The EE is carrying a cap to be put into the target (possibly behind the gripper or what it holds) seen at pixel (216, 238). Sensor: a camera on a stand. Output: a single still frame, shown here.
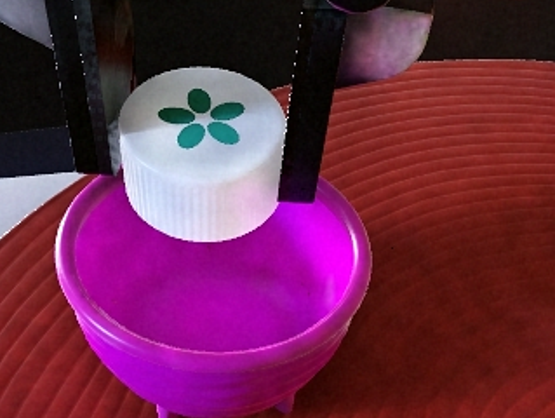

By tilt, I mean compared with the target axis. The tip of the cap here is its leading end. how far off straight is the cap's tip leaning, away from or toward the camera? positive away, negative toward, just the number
+6°
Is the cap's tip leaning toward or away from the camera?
It's leaning away from the camera.
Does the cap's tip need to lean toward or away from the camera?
It needs to lean toward the camera.
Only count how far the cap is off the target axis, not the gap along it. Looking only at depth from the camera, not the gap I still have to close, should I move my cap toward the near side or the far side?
Toward the near side.
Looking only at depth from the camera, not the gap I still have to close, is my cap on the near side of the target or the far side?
It's on the far side.
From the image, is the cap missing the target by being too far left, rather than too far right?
Yes
